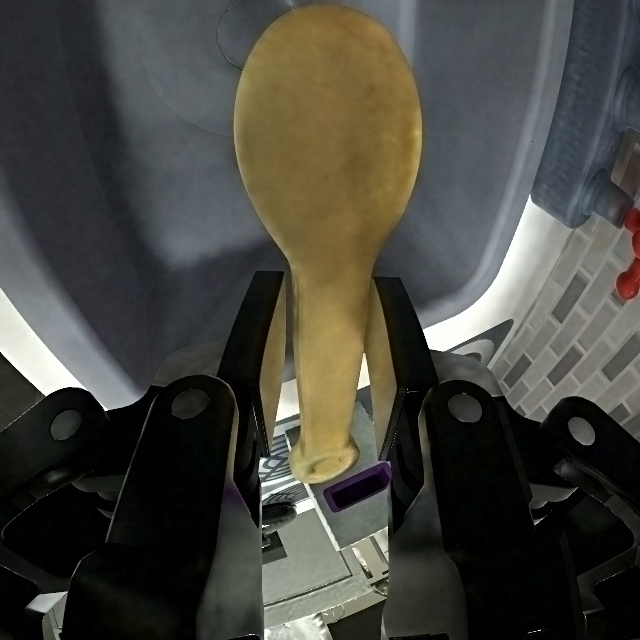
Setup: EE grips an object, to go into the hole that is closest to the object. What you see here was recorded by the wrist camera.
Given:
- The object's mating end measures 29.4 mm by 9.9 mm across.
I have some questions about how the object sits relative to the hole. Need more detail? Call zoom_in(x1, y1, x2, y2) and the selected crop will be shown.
zoom_in(120, 290, 460, 630)
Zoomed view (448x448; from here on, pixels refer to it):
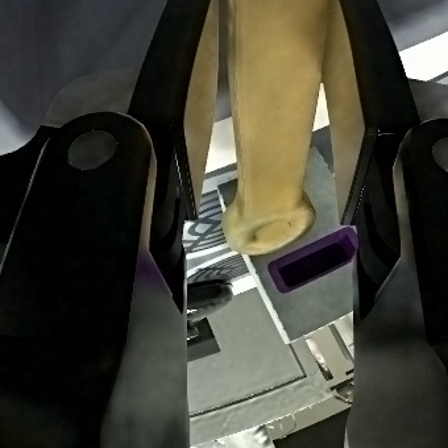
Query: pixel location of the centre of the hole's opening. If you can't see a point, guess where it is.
(317, 259)
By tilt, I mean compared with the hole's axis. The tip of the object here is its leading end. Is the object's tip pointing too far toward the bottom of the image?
Yes
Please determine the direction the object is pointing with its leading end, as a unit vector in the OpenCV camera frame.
[-0.01, 0.83, 0.56]
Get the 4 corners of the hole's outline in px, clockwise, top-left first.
(274, 263), (344, 230), (358, 254), (287, 289)
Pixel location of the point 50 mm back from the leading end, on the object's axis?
(271, 149)
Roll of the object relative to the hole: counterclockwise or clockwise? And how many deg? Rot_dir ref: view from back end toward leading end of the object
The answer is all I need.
clockwise, 7.0°
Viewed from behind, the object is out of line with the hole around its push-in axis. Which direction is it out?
Clockwise
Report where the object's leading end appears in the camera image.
(268, 242)
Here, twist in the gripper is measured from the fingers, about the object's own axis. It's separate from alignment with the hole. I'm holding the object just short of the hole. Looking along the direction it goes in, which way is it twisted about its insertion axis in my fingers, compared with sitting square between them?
Counterclockwise
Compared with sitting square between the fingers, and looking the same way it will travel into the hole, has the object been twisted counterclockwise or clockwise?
counterclockwise
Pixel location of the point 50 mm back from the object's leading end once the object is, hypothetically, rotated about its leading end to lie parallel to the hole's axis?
(270, 191)
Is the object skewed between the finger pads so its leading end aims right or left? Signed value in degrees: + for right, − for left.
1.4
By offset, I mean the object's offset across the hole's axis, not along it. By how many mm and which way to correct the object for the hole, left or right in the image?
19.4 mm right
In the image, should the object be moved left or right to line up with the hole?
Right
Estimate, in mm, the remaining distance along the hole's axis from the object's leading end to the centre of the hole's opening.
Hard to tell from nearly end-on: probably 12 to 30 mm. A side view would help.
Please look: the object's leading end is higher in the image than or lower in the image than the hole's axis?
higher
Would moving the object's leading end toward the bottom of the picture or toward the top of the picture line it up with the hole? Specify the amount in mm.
down, 1.8 mm
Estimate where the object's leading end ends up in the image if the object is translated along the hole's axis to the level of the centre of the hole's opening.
(267, 256)
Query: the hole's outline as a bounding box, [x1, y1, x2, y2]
[274, 230, 358, 289]
